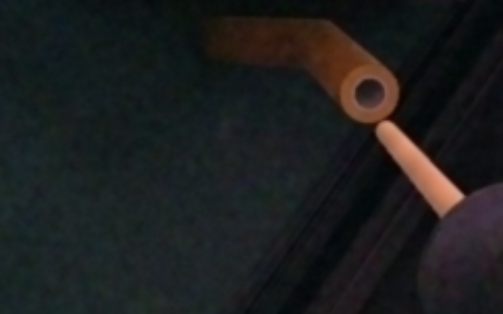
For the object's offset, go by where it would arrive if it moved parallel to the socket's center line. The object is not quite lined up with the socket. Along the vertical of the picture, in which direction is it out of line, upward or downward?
Downward
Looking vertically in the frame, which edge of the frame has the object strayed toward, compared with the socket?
The bottom edge
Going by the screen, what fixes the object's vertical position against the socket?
Bring it higher
